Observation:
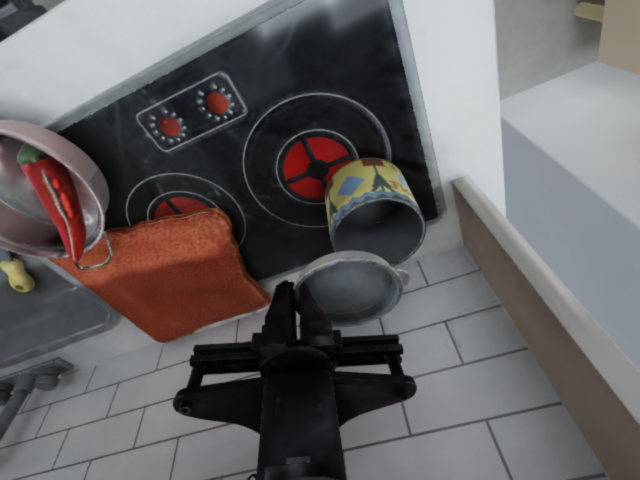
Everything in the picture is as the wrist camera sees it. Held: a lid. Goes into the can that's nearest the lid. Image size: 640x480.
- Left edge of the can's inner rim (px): (334, 247)
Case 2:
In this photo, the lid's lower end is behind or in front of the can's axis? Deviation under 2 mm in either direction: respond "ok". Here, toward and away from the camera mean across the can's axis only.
ok
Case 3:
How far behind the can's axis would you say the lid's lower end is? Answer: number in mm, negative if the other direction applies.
0.6
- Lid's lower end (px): (345, 284)
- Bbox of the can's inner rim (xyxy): [334, 200, 422, 268]
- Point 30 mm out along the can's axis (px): (388, 270)
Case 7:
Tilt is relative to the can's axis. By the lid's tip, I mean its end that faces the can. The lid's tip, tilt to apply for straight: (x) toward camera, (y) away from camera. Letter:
y
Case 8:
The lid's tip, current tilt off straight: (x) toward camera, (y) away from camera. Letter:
x
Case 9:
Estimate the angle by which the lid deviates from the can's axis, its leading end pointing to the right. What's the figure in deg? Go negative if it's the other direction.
1
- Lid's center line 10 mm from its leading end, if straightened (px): (347, 297)
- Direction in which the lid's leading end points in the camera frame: [-0.07, -0.69, 0.72]
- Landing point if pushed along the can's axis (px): (339, 247)
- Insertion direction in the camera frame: [-0.07, -0.65, 0.75]
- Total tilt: 3°
